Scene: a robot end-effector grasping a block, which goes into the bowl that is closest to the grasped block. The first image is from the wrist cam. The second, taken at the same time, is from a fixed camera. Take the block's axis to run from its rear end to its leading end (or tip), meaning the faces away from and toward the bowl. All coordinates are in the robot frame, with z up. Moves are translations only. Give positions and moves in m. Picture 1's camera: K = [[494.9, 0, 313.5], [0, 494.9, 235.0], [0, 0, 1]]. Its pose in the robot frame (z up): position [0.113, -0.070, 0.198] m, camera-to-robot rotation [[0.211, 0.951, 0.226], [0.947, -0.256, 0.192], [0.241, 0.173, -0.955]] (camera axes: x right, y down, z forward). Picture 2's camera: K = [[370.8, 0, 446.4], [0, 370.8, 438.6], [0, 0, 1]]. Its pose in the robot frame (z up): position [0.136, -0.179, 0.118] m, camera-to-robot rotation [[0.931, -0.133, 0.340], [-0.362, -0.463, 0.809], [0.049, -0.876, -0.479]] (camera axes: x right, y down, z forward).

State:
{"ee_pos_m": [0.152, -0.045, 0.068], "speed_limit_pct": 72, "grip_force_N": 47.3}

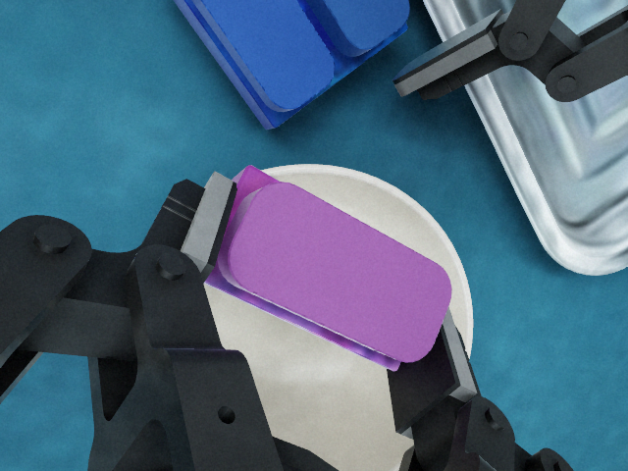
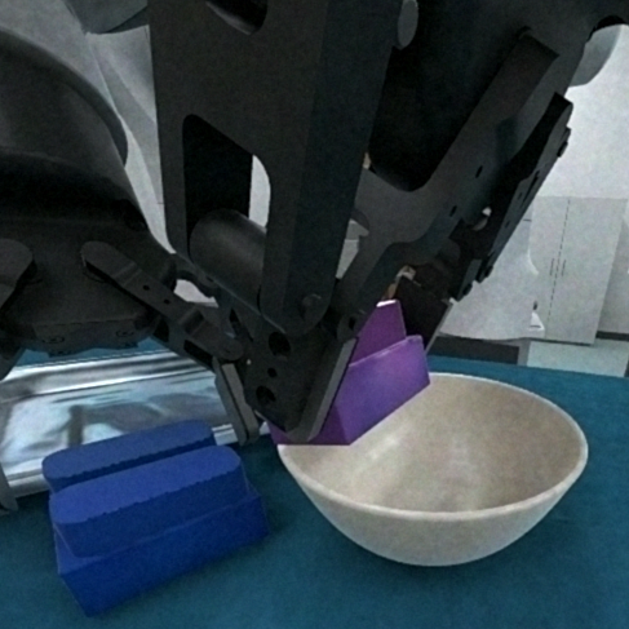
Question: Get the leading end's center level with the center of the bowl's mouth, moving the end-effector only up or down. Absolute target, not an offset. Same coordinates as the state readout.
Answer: [0.152, -0.045, 0.062]
